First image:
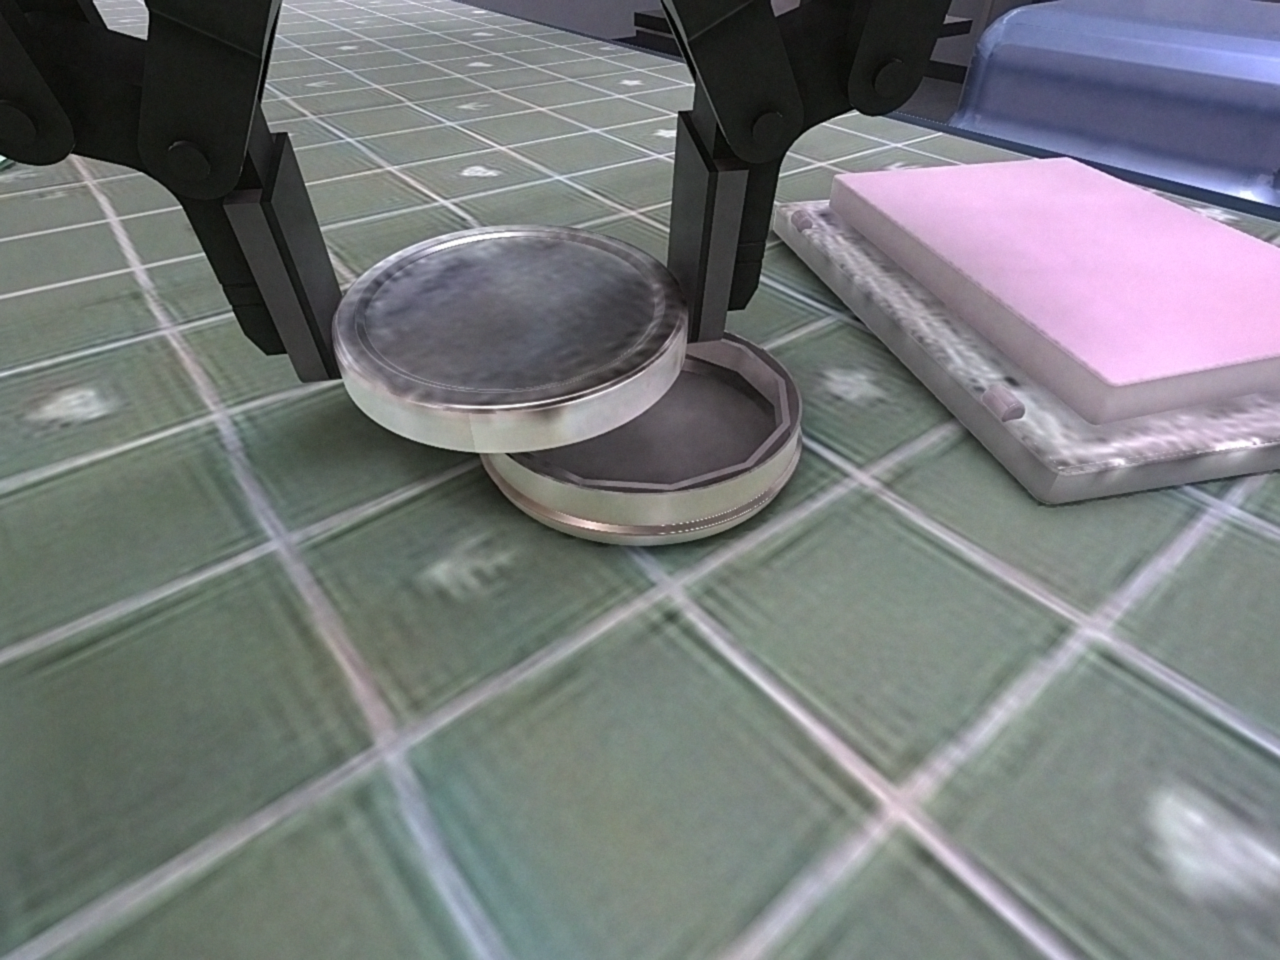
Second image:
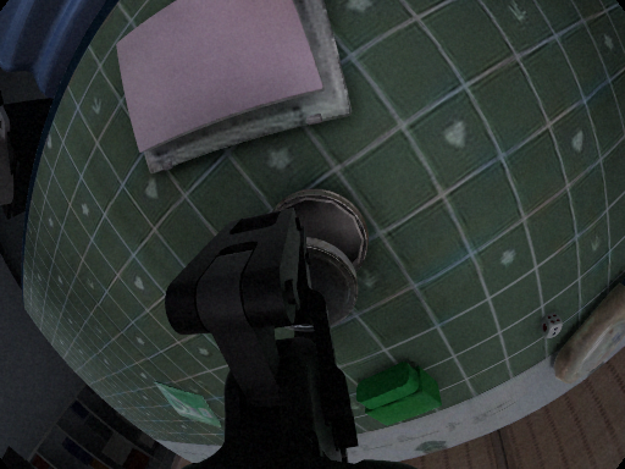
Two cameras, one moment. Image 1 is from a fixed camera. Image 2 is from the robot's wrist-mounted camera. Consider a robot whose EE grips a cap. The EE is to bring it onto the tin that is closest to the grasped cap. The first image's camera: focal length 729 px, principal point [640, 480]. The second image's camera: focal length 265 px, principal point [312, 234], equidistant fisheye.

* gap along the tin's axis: 8 mm
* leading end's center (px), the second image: [303, 284]
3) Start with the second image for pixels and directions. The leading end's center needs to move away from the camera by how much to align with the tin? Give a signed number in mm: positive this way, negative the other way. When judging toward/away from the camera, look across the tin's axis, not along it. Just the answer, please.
-25
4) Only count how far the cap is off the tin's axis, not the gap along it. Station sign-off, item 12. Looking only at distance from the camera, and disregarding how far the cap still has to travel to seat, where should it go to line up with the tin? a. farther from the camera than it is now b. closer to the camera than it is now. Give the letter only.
b
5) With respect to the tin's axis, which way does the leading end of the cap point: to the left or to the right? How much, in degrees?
4.4° left
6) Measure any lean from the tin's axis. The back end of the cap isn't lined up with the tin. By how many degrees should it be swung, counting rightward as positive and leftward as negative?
-4.4°
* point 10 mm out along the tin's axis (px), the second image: [311, 252]
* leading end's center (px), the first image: [517, 340]
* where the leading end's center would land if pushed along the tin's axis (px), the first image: [521, 375]
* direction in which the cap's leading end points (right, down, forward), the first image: [-0.01, 0.72, 0.70]
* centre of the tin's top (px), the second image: [314, 245]
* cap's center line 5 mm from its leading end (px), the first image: [515, 318]
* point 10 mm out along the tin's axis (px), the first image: [641, 346]
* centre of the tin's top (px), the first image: [640, 390]
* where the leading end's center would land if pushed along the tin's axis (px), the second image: [306, 278]
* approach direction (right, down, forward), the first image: [-0.01, 0.77, 0.64]
